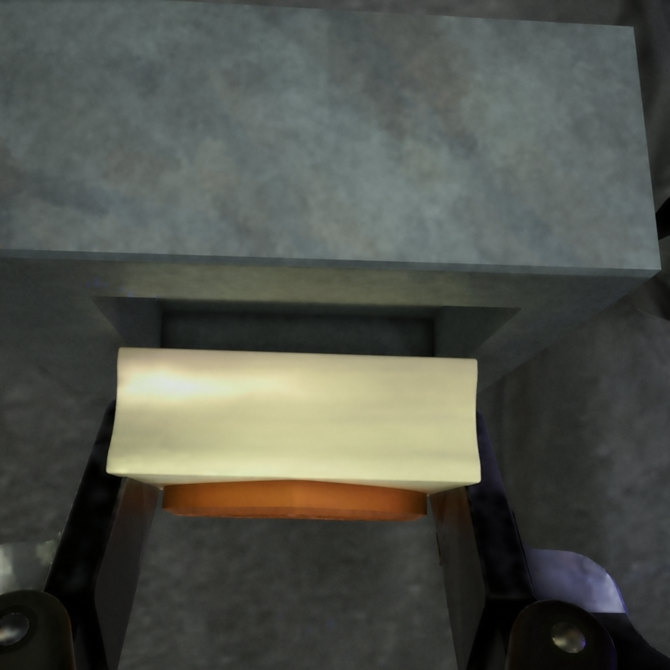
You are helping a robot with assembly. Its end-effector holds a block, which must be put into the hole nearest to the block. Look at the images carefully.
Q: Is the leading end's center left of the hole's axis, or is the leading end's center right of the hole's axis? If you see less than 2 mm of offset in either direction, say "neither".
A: neither

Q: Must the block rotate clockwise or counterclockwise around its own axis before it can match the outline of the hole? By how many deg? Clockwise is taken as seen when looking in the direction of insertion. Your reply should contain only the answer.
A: Clockwise, 1 degree

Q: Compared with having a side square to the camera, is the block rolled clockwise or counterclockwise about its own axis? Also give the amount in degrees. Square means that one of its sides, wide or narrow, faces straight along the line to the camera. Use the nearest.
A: 0 degrees

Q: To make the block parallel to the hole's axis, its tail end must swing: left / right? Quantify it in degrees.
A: Right, 1 degree

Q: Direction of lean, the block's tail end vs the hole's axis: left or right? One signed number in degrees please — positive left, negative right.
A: 1

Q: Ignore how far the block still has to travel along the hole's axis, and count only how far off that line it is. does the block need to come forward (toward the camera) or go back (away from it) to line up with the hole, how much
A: forward, 16.7 mm

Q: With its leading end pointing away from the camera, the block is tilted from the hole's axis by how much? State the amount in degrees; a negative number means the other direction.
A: 0

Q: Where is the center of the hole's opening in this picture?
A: (303, 351)

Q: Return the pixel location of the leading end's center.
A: (299, 386)

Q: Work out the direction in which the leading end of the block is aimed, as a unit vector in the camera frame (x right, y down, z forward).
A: [0.02, -0.96, 0.26]

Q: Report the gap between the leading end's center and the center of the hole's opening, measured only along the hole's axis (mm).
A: 2.3 mm

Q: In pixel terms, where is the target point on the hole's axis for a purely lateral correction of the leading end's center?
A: (302, 366)

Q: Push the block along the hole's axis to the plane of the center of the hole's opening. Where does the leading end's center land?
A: (299, 373)
